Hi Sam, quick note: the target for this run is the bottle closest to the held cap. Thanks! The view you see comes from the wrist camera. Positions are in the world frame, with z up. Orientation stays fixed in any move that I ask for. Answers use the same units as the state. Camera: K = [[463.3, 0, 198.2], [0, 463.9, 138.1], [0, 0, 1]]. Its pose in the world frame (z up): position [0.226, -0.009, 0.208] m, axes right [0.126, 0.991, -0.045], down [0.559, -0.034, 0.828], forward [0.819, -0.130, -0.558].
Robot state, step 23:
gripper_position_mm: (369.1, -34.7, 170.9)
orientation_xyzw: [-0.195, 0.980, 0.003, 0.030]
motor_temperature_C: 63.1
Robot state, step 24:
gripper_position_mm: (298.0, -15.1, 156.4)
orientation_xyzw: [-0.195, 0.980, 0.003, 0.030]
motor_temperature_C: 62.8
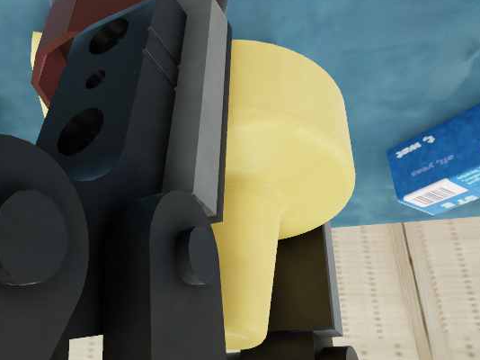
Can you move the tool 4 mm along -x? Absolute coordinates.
(294.0, -15.1, 156.4)

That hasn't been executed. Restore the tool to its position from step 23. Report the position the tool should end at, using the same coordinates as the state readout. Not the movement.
(369.1, -34.7, 170.9)

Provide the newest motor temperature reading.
62.8 C
